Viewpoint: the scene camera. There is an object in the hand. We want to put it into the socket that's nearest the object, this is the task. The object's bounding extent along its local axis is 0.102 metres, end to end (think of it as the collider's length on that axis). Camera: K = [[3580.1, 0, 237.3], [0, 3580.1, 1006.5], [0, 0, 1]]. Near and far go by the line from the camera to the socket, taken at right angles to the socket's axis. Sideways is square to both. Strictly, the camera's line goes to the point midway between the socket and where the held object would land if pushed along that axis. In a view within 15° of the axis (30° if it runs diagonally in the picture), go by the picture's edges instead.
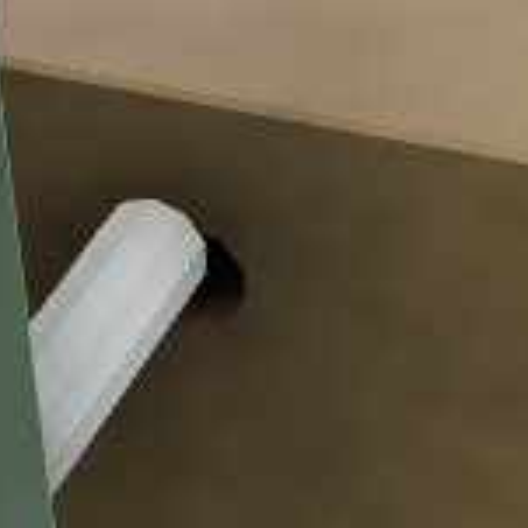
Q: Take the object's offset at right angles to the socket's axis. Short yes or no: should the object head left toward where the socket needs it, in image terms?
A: No
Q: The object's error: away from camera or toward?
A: Toward the camera.
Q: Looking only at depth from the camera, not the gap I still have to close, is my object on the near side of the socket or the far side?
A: It's on the near side.
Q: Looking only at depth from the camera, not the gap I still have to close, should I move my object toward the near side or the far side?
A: Toward the far side.
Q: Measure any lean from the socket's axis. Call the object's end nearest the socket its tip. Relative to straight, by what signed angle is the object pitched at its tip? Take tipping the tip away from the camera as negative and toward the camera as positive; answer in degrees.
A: -5°
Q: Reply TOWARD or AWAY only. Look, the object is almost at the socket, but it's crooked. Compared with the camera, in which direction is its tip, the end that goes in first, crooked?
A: AWAY
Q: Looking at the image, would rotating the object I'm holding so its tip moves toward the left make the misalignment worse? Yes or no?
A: No
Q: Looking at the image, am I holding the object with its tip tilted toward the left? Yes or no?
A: No
